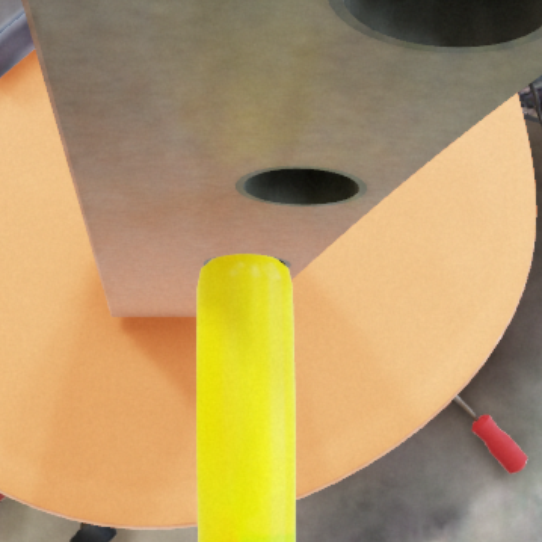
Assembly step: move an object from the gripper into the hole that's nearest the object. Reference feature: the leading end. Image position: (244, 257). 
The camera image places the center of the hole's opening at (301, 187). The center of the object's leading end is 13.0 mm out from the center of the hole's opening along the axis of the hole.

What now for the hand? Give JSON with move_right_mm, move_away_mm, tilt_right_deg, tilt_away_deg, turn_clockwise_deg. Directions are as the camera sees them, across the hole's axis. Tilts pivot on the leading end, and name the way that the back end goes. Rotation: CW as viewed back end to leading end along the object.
{"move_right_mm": 9.3, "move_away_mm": 0.2, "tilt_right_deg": -1, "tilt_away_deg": -1, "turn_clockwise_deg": 0}
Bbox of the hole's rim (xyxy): [243, 168, 358, 204]
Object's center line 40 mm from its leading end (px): (246, 492)
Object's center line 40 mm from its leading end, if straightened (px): (242, 493)
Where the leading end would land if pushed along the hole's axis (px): (244, 186)
